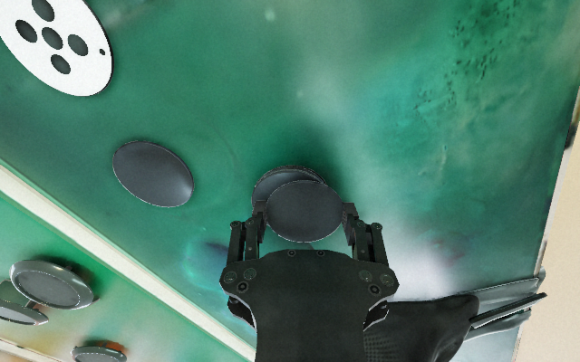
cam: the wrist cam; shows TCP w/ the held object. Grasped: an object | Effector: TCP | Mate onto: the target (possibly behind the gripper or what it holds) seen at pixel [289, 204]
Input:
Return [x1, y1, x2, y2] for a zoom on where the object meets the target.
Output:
[220, 140, 410, 330]
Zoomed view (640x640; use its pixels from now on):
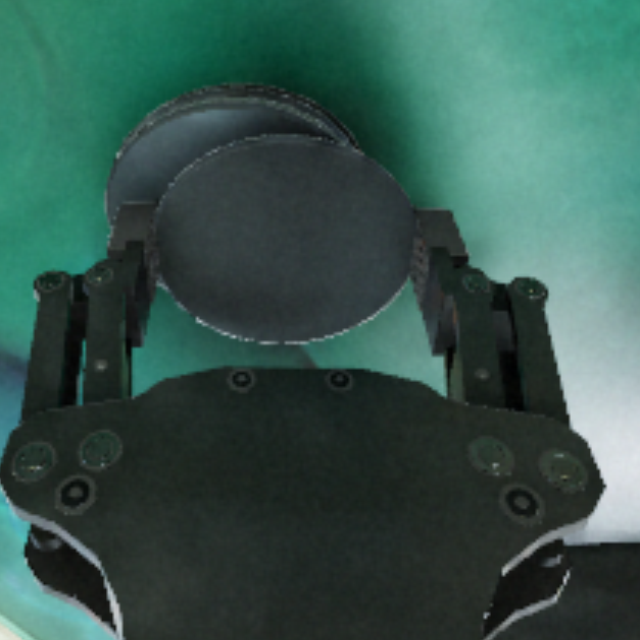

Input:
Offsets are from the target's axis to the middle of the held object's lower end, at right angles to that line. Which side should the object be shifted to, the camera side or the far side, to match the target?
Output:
The camera side, 4.9 mm.

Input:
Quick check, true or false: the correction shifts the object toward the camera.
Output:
True

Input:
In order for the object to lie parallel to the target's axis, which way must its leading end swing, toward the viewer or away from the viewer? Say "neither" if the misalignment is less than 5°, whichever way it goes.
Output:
neither

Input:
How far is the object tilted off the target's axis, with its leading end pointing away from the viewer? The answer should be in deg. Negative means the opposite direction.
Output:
1

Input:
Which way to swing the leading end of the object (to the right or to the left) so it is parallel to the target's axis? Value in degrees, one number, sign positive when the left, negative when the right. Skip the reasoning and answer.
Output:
0
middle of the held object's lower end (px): (283, 244)
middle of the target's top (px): (234, 217)
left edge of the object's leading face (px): (152, 242)
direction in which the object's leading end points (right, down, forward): [0.03, -0.53, 0.85]
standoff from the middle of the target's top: 4.1 mm
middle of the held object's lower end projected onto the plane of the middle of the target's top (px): (283, 233)
